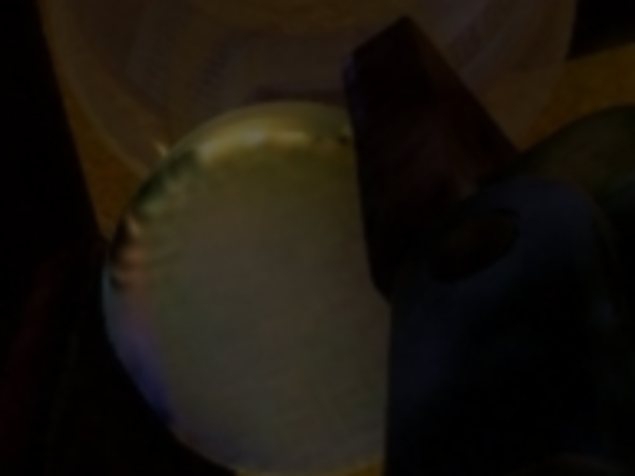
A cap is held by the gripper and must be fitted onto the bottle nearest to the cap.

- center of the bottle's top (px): (312, 171)
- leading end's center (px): (295, 270)
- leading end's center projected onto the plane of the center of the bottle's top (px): (294, 175)
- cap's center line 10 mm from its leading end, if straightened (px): (296, 346)
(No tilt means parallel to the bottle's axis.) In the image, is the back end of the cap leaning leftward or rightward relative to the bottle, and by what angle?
Leftward, 8°
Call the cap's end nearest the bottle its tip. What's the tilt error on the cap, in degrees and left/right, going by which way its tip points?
8° right
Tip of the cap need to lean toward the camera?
Yes
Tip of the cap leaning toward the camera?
No
